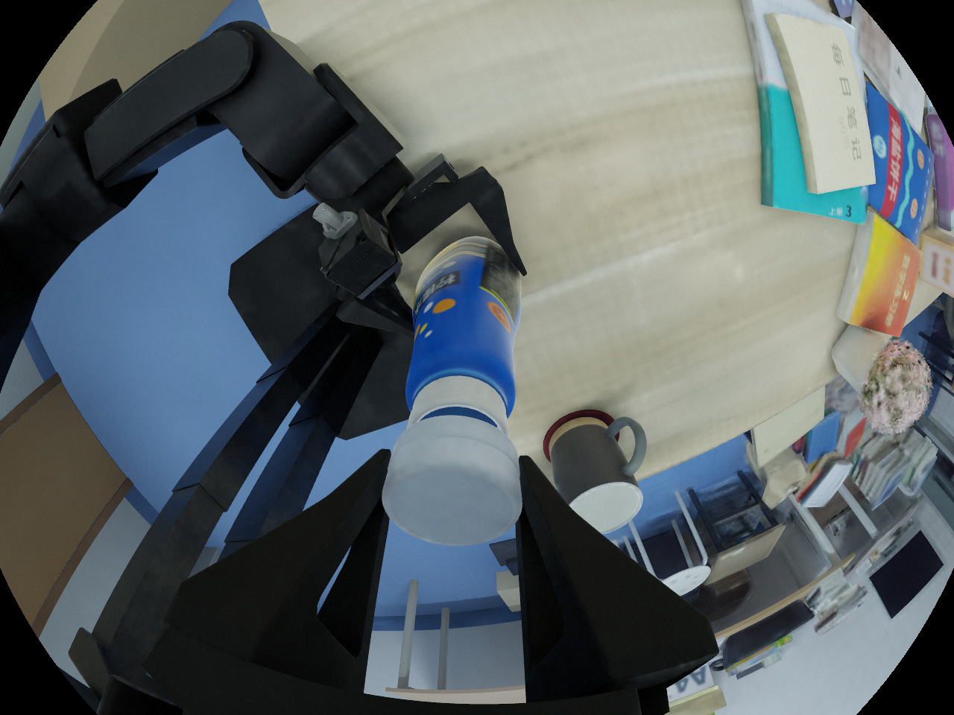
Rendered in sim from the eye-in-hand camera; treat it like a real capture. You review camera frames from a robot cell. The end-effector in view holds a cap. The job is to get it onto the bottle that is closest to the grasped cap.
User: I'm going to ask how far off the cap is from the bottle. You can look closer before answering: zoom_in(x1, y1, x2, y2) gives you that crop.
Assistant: zoom_in(340, 350, 560, 570)
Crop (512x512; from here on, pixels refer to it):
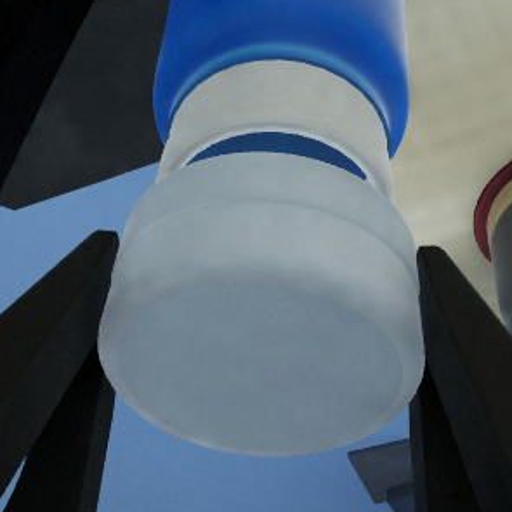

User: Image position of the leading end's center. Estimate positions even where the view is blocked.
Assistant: (268, 263)

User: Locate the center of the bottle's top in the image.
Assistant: (273, 216)

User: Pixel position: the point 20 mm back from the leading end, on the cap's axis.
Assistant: (259, 377)

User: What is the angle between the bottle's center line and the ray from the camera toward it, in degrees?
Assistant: 42 deg

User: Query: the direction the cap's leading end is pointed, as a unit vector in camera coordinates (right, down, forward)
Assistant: [0.01, -0.48, 0.88]

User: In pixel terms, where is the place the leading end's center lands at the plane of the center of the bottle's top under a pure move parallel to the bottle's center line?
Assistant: (270, 229)

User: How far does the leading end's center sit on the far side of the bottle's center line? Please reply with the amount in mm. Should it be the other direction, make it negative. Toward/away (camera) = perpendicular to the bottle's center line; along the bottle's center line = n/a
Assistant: 2.7

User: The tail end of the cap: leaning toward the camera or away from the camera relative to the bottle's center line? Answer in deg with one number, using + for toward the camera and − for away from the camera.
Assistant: -1
